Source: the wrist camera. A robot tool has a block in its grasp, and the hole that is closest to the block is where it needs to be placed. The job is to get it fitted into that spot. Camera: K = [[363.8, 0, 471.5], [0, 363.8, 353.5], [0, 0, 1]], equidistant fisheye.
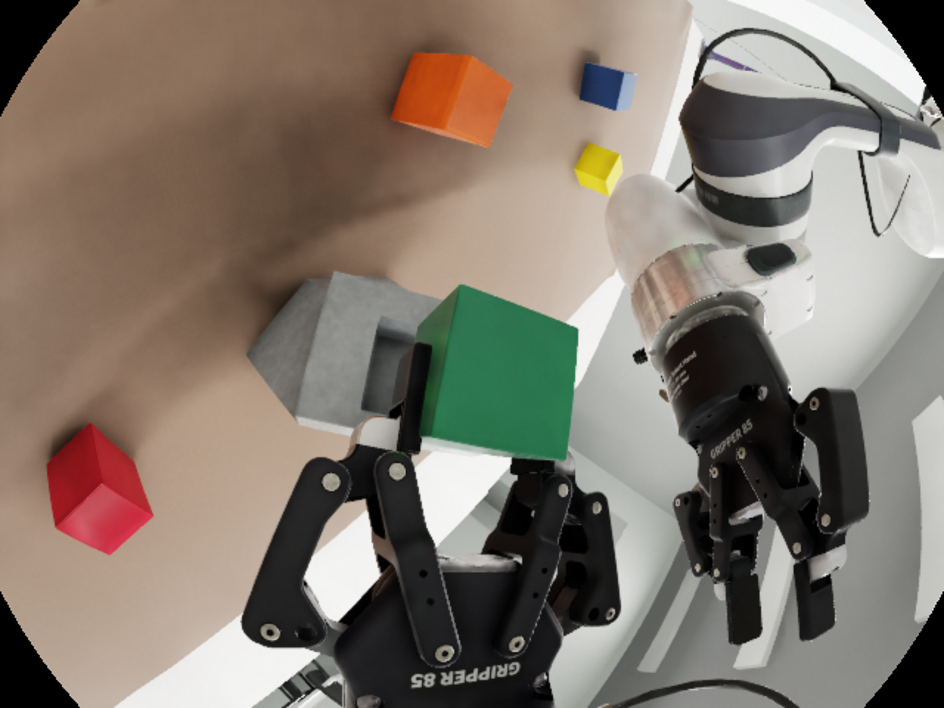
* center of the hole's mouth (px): [418, 371]
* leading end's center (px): [458, 392]
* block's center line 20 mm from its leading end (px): [478, 386]
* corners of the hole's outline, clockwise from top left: [379, 315], [469, 338], [459, 428], [360, 409]
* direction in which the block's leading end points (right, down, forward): [-0.41, 0.21, 0.89]
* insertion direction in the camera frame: [-0.38, 0.31, 0.87]
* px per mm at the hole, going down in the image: 1.9
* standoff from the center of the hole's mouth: 29.1 mm
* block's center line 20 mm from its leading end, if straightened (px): [477, 381]
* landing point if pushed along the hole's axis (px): [438, 405]
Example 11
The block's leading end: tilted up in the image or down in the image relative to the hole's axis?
up
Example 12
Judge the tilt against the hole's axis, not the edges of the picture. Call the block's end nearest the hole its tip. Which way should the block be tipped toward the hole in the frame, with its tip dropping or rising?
dropping
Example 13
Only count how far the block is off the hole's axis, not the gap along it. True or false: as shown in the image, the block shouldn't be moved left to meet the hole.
False
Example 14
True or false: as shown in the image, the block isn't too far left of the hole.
True
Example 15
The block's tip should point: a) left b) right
b
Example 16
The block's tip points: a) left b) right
a
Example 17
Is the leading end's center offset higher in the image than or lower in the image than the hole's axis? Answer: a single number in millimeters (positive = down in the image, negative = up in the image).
16.5
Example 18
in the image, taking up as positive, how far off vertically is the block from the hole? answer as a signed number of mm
-16.5 mm
